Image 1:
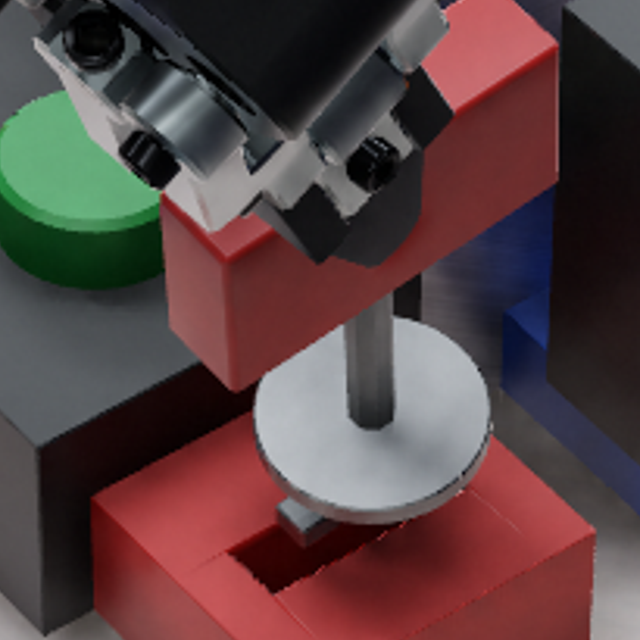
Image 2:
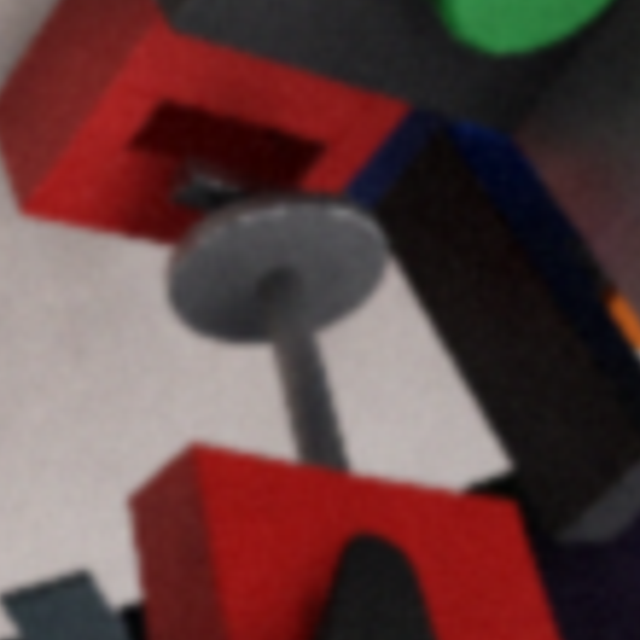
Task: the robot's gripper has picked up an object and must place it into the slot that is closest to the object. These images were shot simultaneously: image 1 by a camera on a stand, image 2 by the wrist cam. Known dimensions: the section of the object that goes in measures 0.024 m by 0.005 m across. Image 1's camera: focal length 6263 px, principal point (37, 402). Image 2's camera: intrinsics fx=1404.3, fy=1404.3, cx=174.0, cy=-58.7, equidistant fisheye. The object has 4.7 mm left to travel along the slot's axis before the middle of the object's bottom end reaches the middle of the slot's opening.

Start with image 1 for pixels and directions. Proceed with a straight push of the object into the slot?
No. Swing the object's tail end 10° further from the camera, pivoting on its leading end. Shift the object 3 mm to the left. Then push it straight in.
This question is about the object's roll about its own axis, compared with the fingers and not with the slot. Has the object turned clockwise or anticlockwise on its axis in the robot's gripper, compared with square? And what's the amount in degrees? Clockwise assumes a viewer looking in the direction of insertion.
6° clockwise
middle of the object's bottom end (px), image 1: (374, 487)
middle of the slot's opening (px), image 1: (348, 518)
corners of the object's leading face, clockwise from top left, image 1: (278, 530), (445, 418), (470, 444), (304, 556)
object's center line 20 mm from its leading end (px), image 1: (370, 384)
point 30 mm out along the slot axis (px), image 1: (351, 327)
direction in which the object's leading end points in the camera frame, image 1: [0.07, 0.57, 0.82]
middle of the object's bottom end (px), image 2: (255, 185)
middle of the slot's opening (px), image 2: (233, 147)
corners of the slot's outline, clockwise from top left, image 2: (163, 100), (330, 146), (296, 188), (128, 147)
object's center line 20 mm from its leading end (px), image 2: (288, 315)
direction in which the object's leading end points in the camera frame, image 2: [-0.14, -0.62, 0.77]
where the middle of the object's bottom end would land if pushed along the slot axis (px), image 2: (242, 158)
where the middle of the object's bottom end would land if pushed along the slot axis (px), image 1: (374, 516)
